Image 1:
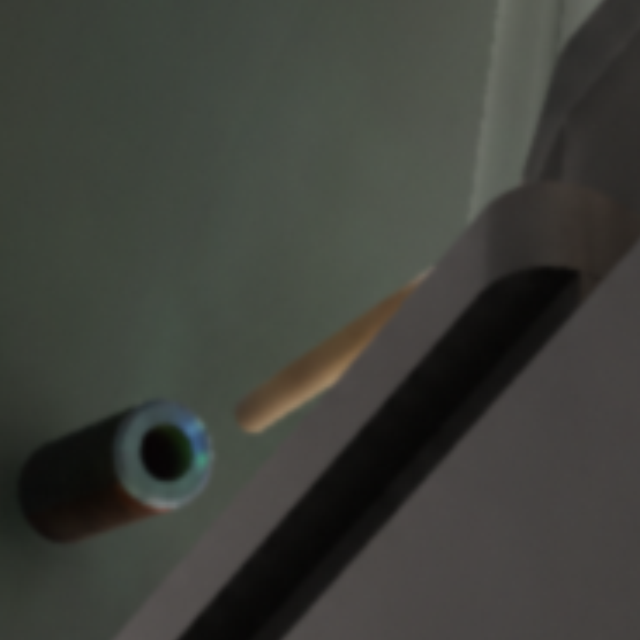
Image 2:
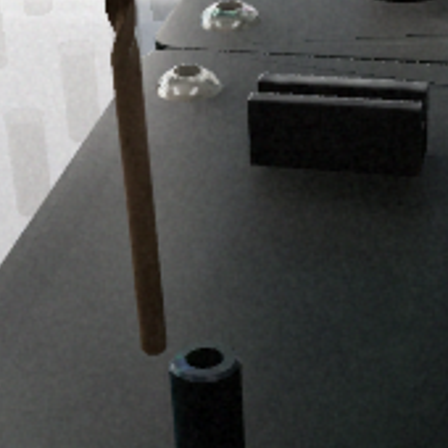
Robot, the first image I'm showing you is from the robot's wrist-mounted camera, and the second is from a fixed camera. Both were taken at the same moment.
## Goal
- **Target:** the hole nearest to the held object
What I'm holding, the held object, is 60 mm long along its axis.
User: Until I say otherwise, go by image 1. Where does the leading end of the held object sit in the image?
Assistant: (249, 414)
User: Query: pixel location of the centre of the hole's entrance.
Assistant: (166, 452)
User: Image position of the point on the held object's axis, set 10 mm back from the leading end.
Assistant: (326, 363)
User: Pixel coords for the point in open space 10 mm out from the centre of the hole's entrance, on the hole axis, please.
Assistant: (241, 423)
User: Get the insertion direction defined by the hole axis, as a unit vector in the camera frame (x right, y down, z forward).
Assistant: [-0.55, 0.34, 0.76]
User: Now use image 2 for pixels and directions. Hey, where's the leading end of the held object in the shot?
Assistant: (154, 348)
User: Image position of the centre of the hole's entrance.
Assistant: (204, 358)
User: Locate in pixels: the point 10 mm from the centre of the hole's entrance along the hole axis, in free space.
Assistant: (198, 260)
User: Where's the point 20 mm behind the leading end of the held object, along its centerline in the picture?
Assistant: (135, 153)
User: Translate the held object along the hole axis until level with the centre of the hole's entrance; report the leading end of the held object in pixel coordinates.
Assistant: (156, 372)
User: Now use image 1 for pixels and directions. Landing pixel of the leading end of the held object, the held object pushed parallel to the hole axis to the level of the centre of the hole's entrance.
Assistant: (230, 422)
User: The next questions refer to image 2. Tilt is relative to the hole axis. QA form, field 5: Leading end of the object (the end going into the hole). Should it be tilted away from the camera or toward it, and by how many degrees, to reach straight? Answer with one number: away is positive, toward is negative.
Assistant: -7°
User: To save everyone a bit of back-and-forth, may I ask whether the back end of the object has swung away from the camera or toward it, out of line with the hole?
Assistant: Toward
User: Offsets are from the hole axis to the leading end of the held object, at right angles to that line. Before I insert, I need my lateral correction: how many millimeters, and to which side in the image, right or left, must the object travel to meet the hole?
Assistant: 4.3 mm, right
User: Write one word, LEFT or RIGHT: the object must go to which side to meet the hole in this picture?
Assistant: RIGHT
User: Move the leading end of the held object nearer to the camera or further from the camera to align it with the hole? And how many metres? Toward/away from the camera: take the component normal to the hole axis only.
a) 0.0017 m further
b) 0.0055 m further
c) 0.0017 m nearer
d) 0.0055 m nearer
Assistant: a
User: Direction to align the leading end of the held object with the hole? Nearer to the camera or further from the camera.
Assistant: Further
